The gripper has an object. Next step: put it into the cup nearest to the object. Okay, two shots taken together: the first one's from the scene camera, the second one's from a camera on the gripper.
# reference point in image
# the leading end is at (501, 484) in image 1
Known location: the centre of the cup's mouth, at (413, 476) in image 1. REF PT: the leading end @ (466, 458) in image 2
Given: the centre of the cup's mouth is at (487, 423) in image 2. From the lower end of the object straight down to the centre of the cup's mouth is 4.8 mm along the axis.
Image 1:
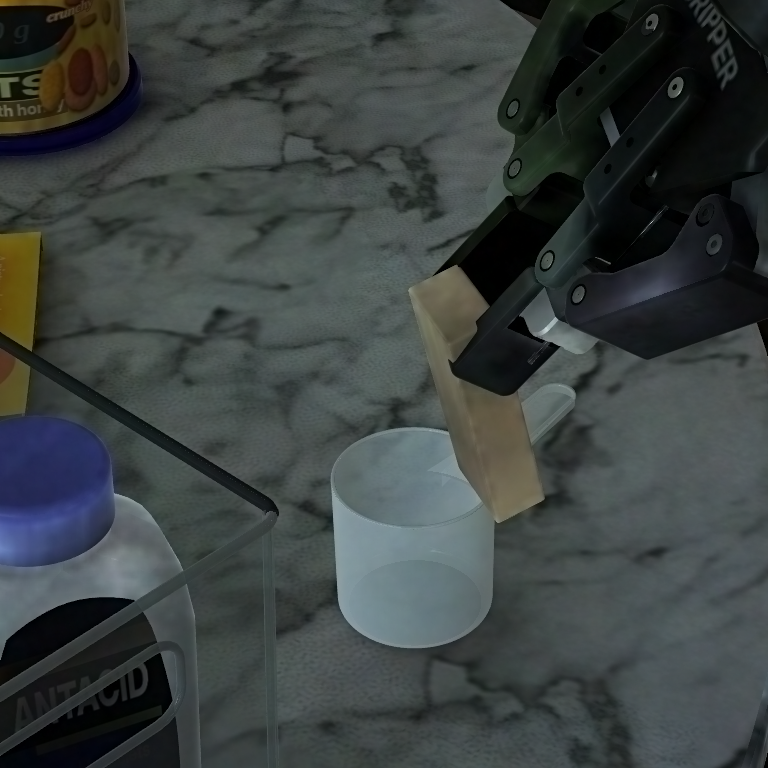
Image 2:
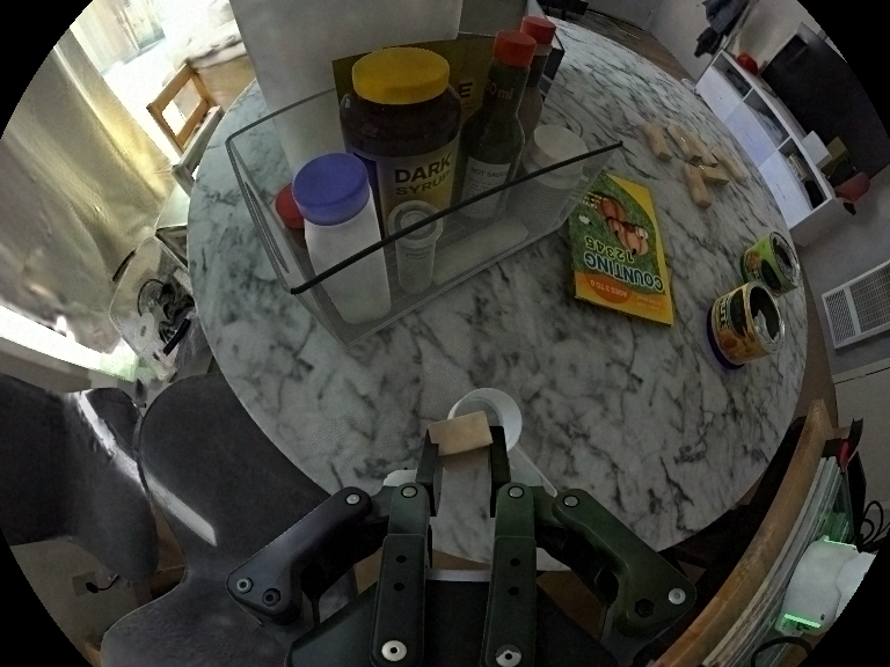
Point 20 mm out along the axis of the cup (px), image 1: (412, 419)
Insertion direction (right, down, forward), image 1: [0.02, 0.81, 0.59]
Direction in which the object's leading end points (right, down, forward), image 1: [0.20, 0.65, 0.74]
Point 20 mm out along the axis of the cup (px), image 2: (495, 422)
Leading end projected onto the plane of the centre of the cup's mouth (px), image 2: (464, 457)
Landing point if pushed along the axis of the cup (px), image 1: (501, 497)
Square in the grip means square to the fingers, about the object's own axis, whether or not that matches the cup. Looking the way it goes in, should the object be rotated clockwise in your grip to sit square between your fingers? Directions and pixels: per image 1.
Yes
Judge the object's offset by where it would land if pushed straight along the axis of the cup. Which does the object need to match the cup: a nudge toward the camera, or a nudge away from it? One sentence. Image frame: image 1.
It needs a nudge away from the camera.
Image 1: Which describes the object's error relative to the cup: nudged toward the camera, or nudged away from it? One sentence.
It's nudged toward the camera.
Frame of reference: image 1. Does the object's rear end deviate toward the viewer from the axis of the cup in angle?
Yes
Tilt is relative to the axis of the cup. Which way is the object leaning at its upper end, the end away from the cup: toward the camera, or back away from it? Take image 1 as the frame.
Toward the camera
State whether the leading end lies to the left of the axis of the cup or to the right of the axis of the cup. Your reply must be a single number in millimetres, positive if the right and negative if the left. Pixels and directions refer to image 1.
25
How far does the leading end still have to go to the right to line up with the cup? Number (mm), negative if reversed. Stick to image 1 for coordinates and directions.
-25
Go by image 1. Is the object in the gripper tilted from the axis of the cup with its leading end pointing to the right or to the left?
Right
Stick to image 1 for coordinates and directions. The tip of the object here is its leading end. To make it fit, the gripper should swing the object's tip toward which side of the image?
Left
